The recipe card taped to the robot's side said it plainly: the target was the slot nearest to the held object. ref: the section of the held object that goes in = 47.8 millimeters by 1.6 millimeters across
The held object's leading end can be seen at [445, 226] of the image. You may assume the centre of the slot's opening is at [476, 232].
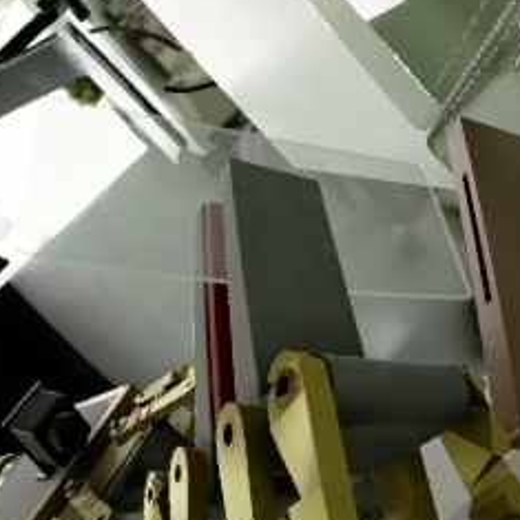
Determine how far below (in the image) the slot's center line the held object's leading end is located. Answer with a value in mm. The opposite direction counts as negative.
0.6
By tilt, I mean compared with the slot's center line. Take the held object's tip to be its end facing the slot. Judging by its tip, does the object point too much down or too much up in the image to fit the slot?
up
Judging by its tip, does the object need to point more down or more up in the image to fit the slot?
down
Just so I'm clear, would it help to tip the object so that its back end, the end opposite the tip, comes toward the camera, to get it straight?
No
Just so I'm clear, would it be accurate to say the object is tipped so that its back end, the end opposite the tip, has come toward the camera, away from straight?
Yes
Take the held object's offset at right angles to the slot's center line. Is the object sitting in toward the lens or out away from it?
out
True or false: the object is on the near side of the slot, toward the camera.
False
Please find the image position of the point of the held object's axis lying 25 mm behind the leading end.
[368, 218]
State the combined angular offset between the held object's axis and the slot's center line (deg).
13
